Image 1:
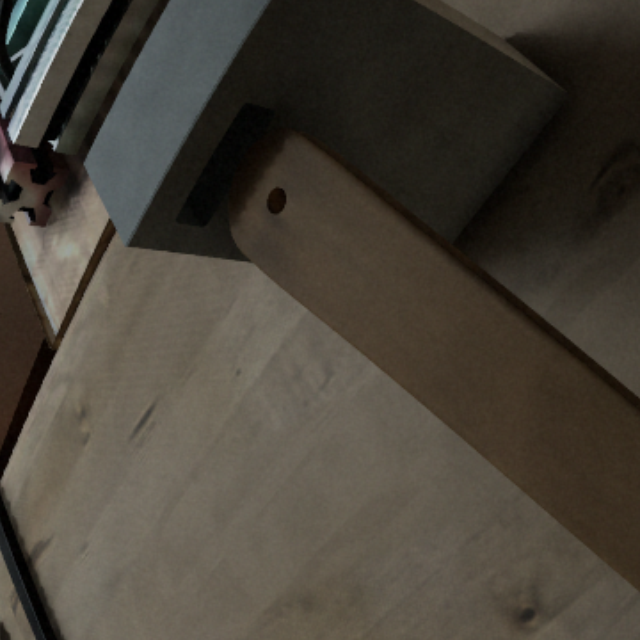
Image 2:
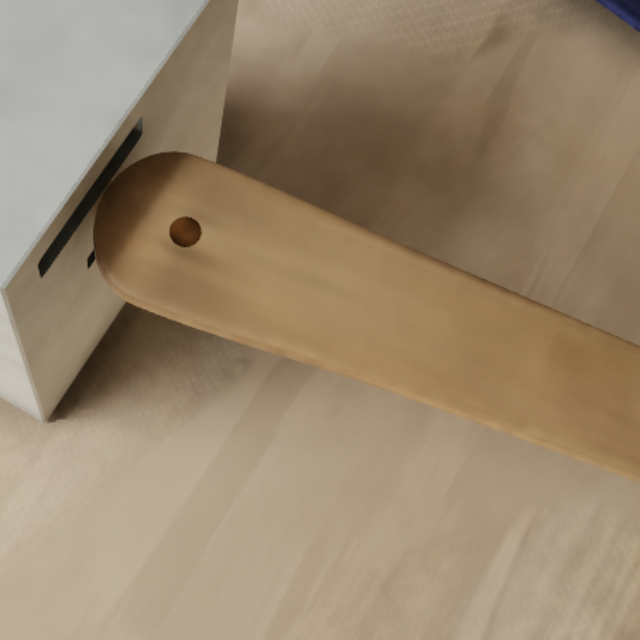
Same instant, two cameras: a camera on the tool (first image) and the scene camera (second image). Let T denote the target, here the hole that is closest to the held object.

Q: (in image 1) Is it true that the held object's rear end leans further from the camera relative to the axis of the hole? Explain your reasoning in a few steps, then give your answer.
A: If it were straight, the held object would be seen about 46° from end-on
It's seen about 44° from end-on
Its rear end leans 46 - 44 = 2° nearer to the camera, so its leading end points further from the camera
=> No

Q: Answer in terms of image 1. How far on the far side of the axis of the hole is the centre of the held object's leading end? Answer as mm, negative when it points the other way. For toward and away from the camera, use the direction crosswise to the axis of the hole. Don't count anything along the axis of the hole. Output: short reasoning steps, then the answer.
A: Image 1: leading end at (246, 169), hole at (223, 167)
Image 2: leading end at (100, 203), hole at (92, 196)
Let g be the gap along the axis, d the offset away from image 1's camera, and s the offset to the right in image 1
s ≈ 3.7 mm
In image 1 it looks 3.3 mm out along the axis: 0.7 g + 0.71 d - 0.01 s = 3.3
In image 2 it looks 2.0 mm out along the axis: 0.98 g + 0.14 d + 0.16 s = 2.0
Solving: g = 0.9 mm, d = 3.8 mm
=> +3.8

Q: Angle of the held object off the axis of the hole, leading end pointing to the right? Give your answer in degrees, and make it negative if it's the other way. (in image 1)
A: -10
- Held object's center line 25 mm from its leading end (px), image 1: (313, 225)
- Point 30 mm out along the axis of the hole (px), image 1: (287, 257)
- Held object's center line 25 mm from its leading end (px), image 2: (234, 257)
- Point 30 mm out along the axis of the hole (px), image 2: (243, 284)
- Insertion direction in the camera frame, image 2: [-0.86, -0.50, 0.03]
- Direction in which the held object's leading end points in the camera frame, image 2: [-0.92, -0.37, -0.07]
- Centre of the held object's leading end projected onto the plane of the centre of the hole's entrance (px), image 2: (96, 201)
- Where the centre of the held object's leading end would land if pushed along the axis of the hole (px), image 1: (245, 167)
